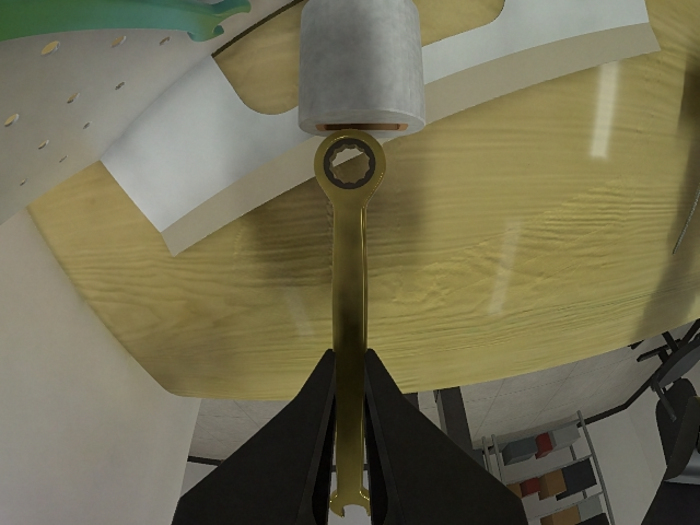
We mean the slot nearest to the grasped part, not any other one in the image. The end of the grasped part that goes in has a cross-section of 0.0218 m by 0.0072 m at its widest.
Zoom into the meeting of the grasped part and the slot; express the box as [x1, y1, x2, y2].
[230, 80, 500, 350]
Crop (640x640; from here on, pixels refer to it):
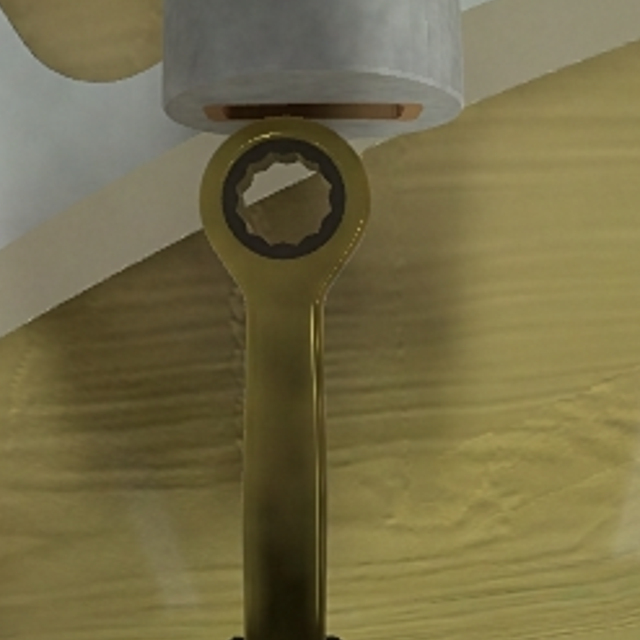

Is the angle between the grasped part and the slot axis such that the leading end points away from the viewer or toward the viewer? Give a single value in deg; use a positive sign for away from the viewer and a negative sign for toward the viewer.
1

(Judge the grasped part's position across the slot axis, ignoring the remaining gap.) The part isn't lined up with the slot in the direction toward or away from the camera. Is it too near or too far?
Too far

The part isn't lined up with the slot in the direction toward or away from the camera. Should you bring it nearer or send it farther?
Nearer
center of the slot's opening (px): [313, 111]
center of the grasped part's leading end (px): [285, 120]
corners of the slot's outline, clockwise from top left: [219, 105], [406, 104], [399, 119], [226, 120]
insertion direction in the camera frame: [-0.01, -0.98, -0.18]
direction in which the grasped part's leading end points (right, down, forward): [0.00, -0.99, -0.16]
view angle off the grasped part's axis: 76°

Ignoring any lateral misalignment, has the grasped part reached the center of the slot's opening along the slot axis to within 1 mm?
yes
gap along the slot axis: 0.6 mm
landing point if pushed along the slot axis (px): [285, 115]
